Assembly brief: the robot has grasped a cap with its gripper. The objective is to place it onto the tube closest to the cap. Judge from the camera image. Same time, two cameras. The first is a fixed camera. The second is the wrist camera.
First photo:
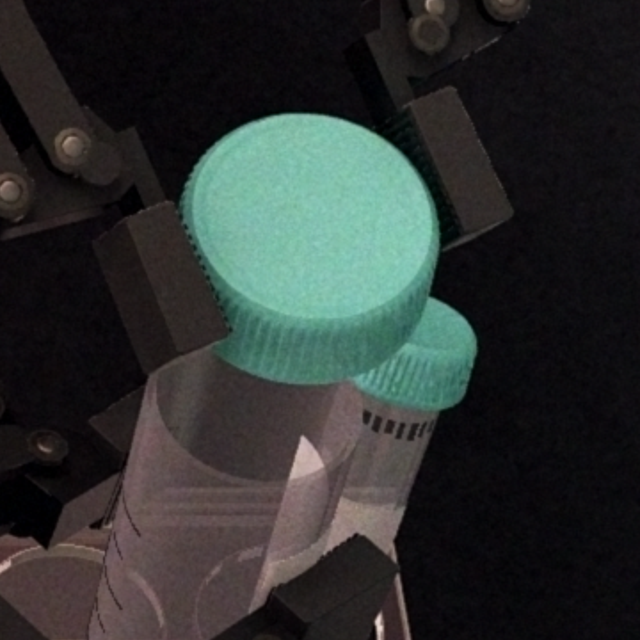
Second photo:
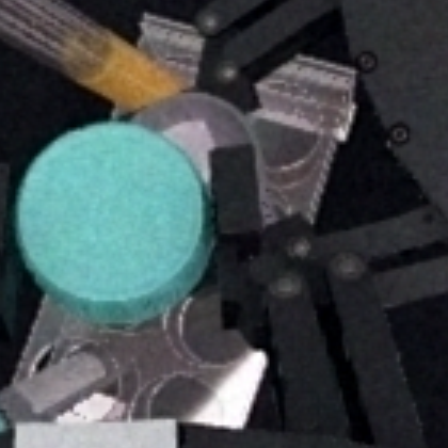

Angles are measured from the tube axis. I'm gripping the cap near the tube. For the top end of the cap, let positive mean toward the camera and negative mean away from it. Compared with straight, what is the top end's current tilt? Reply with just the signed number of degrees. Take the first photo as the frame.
9
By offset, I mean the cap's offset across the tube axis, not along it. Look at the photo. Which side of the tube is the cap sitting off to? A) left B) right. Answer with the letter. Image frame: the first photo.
B
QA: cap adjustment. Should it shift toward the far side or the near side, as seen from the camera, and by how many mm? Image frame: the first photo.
Near side, 18 mm
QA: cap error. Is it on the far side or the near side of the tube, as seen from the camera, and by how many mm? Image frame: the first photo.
Far side, 18 mm
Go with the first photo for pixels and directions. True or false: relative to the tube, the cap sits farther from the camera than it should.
True
